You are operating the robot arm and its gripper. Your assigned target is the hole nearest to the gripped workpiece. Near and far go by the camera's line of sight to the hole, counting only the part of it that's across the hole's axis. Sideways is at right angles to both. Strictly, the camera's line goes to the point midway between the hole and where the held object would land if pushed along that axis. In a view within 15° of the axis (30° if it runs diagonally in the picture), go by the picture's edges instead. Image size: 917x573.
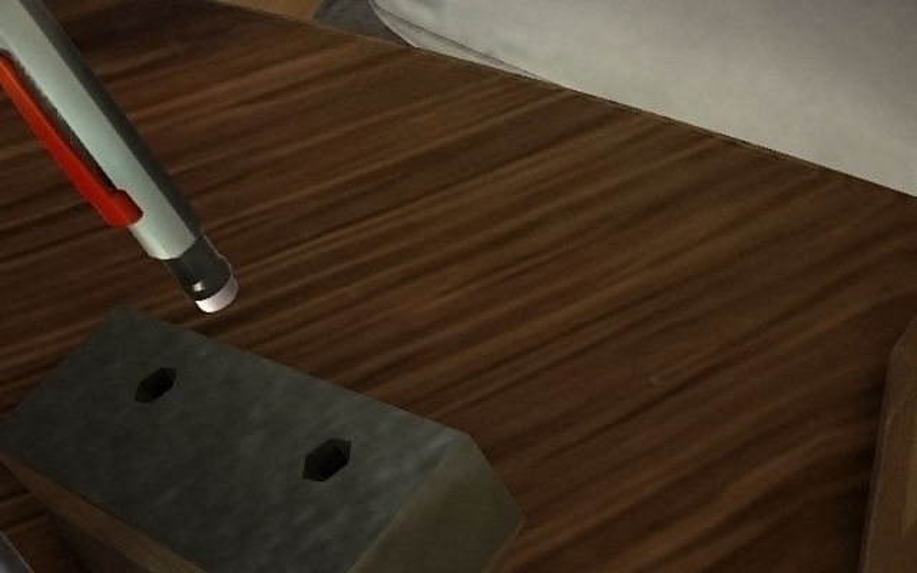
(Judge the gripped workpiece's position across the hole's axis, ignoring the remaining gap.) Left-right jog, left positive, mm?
2.2 mm

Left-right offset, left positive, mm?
-2.2 mm

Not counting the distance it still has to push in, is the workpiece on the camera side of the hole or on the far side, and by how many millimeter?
On the camera side, 2.0 mm.

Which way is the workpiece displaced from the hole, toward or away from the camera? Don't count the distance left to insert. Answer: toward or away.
toward

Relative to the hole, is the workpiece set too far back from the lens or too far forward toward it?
Too far forward toward the lens, 2.0 mm.
